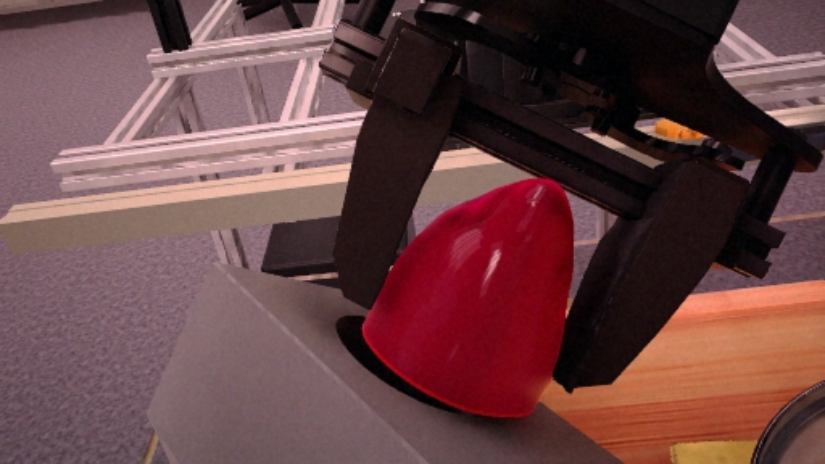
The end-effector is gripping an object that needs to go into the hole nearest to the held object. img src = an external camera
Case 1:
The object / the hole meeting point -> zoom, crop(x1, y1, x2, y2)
crop(340, 74, 730, 464)
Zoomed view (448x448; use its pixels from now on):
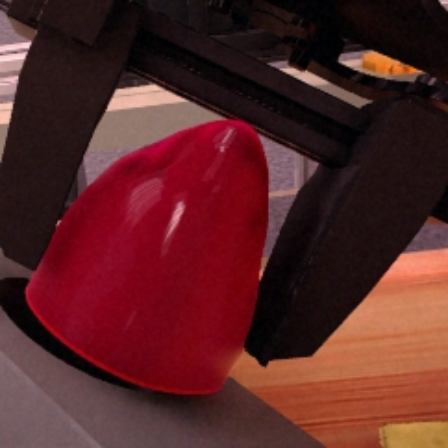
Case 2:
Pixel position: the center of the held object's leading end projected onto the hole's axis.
(101, 324)
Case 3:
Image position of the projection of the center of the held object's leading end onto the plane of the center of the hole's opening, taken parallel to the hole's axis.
(116, 346)
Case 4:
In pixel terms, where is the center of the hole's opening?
(96, 334)
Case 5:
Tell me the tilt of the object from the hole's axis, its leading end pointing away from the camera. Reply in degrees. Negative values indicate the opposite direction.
1
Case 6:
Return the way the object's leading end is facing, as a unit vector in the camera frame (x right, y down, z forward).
[-0.43, 0.89, 0.13]
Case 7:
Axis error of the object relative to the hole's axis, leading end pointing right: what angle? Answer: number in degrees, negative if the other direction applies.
0
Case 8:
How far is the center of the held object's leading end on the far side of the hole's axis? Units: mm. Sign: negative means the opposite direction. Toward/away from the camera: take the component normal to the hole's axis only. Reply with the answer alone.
-1.3
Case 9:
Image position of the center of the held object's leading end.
(121, 336)
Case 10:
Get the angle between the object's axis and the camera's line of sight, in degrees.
74
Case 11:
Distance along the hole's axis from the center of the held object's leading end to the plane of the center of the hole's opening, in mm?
2.2 mm
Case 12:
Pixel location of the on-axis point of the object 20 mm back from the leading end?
(168, 241)
